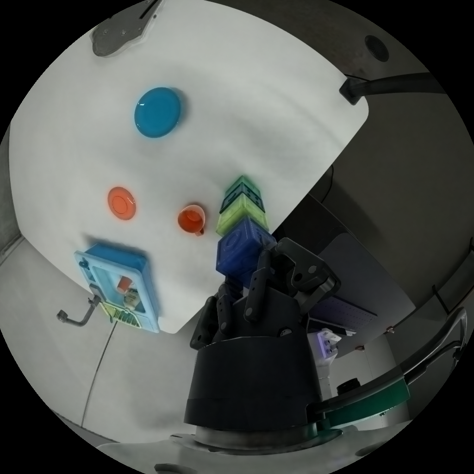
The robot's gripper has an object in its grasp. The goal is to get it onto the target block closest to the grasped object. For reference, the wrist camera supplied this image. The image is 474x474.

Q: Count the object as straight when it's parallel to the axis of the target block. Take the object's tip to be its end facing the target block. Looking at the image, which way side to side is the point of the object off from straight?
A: Left

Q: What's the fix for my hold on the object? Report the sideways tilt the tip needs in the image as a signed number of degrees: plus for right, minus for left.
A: 5°

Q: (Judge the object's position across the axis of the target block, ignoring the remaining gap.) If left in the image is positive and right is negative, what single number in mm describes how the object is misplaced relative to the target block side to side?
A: -5.6 mm

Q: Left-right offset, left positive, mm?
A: -5.6 mm

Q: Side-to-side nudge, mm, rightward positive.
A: -5.6 mm
